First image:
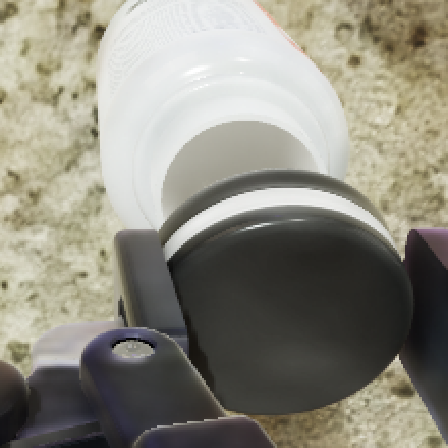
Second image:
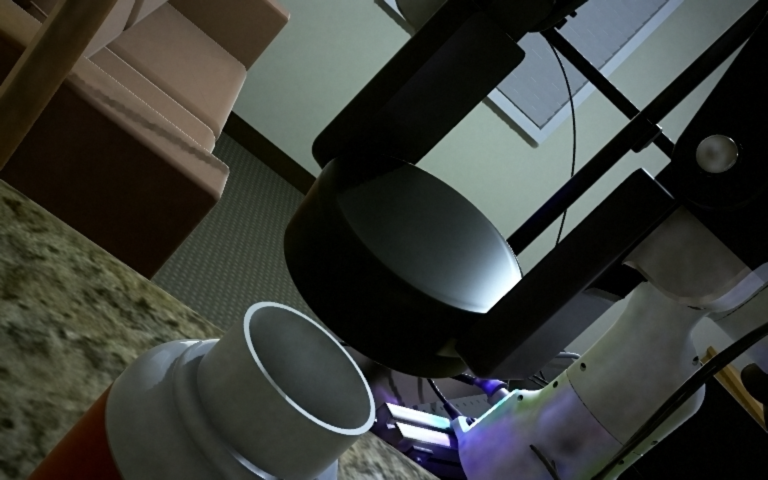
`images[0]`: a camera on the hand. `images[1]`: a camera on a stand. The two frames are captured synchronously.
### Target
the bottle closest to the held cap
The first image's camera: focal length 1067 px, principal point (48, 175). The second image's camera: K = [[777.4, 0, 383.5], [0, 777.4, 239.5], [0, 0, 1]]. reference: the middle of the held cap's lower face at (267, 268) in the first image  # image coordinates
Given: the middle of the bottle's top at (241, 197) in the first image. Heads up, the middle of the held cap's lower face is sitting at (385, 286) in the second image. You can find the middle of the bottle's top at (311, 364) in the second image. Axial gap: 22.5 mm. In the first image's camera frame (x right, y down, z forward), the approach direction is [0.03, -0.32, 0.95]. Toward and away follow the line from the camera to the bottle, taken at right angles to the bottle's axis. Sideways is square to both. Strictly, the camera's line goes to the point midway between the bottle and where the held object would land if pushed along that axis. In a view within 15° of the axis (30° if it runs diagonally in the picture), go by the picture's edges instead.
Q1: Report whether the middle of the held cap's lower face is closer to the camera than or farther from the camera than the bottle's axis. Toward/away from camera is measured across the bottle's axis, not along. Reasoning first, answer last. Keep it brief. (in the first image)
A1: The first image: leading end at (267, 268), bottle at (241, 197)
The second image: leading end at (385, 286), bottle at (311, 364)
Let g be the gap along the axis, d the offset away from the first image's camera, and s the offset to the right in the first image
s ≈ -0.3 mm
In the first image it looks 12.2 mm out along the axis: 0.37 g + 0.93 d = 12.2
In the second image it looks 18.3 mm out along the axis: 0.89 g - 0.45 d - 0.02 s = 18.3
Solving: g = 22.6 mm, d = 4.1 mm
Final answer: farther

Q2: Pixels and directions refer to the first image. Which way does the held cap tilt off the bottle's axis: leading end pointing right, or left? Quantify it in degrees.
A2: right, 5°

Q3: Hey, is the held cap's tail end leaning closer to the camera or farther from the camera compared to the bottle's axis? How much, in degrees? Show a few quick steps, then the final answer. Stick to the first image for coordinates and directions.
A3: If it were straight, the held cap would be seen about 26° from end-on
It's seen about 40° from end-on
Its tail end leans 40 - 26 = 14° farther from the camera, so its leading end points closer to the camera
Final answer: farther, 14°
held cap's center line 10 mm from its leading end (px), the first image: (277, 309)
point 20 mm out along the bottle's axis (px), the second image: (383, 292)
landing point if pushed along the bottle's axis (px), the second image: (302, 370)
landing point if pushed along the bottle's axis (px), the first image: (247, 218)
